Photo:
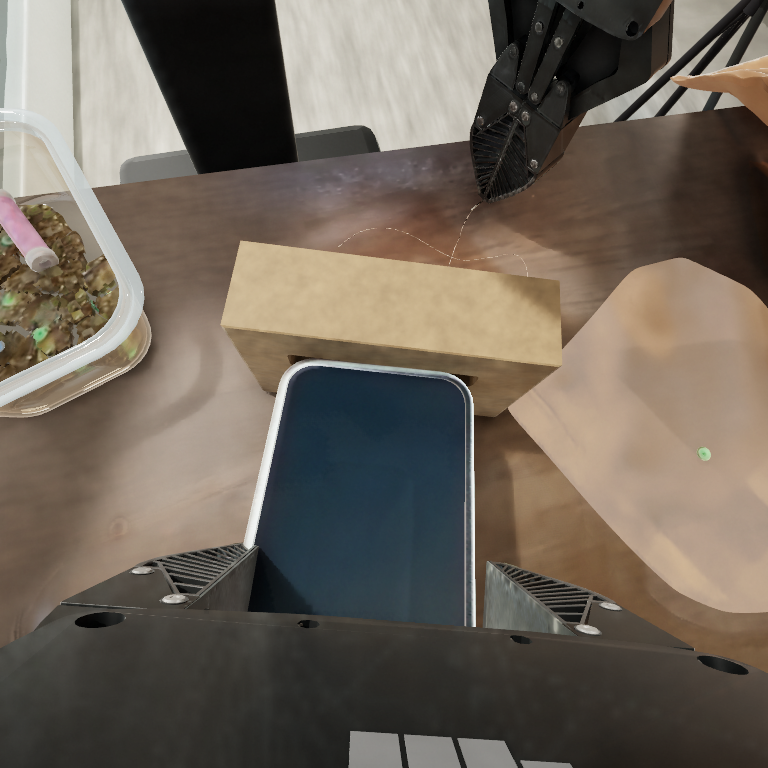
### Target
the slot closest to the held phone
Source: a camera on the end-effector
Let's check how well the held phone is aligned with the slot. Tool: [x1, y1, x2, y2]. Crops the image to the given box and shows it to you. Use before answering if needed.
[160, 280, 550, 670]
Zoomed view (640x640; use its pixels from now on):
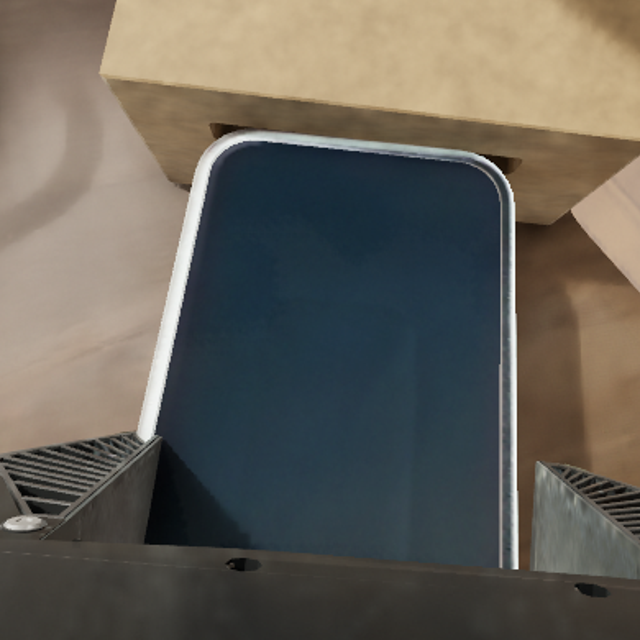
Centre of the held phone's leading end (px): (360, 147)
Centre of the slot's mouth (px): (365, 150)
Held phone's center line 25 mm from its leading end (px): (350, 234)
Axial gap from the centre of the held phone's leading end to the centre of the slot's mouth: 1.5 mm
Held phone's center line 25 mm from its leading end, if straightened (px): (350, 239)
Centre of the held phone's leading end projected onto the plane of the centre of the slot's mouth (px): (360, 141)
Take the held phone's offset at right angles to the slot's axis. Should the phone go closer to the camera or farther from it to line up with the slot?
Farther
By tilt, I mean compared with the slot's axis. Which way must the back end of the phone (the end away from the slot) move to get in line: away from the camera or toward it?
Away from the camera
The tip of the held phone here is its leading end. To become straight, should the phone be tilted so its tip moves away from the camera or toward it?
It should be tilted so its tip moves toward the camera.
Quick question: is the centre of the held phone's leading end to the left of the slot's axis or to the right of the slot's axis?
Left
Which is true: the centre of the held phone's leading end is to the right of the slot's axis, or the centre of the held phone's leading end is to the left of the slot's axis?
Left
